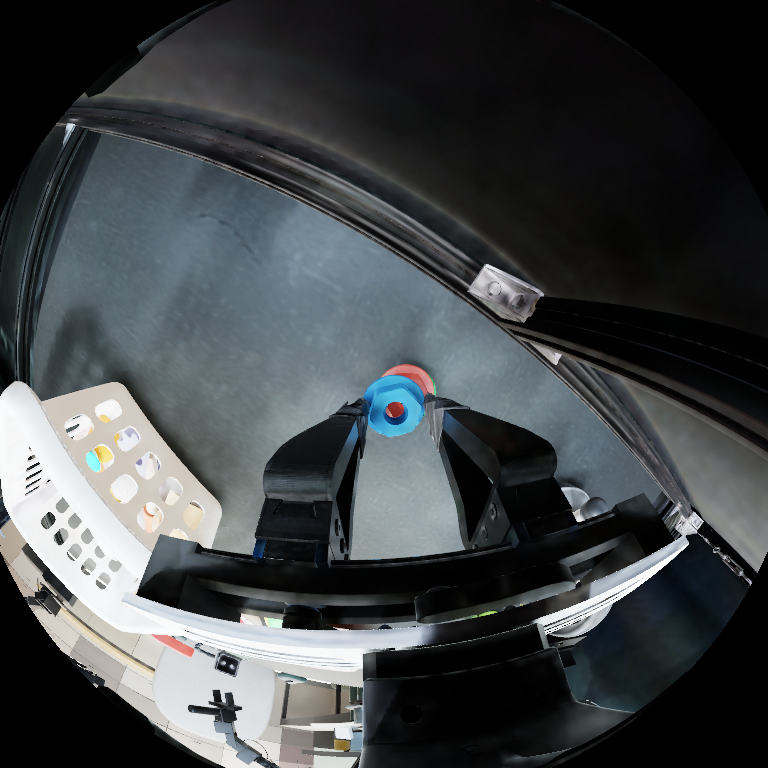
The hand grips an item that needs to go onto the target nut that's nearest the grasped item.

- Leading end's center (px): [393, 405]
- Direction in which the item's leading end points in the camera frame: [-0.06, -0.24, 0.97]
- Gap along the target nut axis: 3.3 mm
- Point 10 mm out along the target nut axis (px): [410, 406]
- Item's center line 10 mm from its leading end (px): [395, 411]
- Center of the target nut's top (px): [407, 399]
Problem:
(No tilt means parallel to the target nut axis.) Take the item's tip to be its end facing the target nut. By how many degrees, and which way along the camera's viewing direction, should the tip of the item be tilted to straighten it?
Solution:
4° toward the camera
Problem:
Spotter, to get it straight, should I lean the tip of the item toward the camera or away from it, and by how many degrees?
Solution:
Toward the camera, 4°
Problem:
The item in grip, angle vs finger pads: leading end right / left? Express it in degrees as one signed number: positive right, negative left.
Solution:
-1
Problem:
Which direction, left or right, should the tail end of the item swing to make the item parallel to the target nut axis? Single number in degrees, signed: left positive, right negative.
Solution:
1
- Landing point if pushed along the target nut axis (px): [393, 403]
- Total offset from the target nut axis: 8.2 mm
